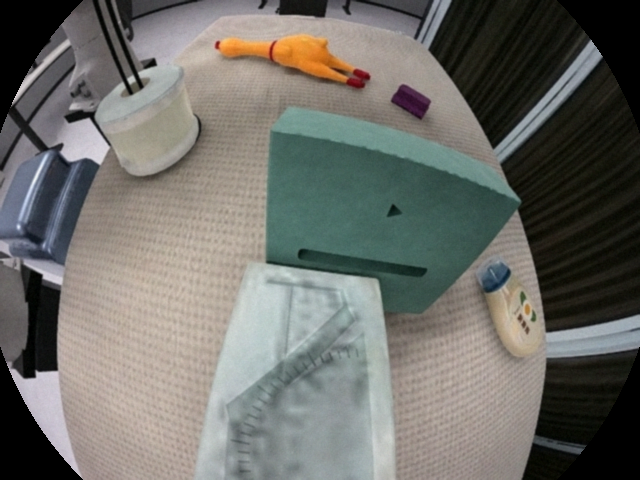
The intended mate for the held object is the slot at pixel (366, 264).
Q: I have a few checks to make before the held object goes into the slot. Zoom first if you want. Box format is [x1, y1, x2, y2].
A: [140, 80, 500, 440]
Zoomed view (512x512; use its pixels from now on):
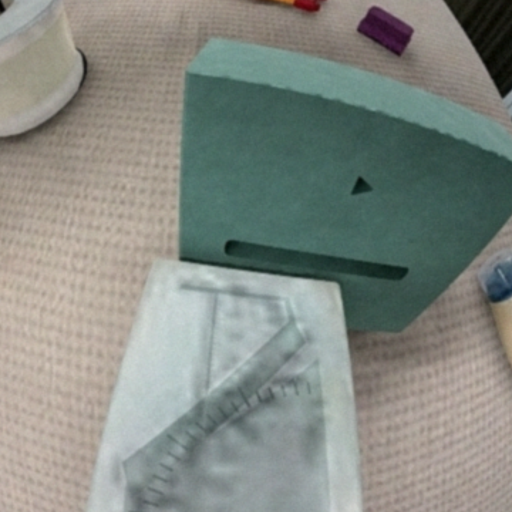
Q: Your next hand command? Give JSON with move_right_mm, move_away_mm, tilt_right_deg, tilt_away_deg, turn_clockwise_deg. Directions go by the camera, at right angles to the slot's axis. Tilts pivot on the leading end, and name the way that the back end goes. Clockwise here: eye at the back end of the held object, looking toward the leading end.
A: {"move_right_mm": 31.2, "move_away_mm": -2.3, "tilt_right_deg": -1, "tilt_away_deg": 6, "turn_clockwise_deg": 2}
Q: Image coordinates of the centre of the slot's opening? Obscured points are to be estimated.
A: [322, 262]
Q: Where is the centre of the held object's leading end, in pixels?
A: [247, 273]
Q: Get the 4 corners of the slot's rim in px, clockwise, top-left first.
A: [226, 238], [411, 268], [400, 281], [223, 254]
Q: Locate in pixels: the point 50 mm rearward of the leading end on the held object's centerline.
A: [236, 386]
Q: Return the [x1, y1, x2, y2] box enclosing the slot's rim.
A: [223, 238, 411, 281]
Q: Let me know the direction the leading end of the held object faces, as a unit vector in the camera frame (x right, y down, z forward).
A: [0.06, -0.64, 0.77]
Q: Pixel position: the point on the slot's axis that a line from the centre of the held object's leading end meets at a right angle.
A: [323, 271]
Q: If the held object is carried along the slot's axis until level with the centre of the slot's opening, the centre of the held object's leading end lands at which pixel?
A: [248, 265]
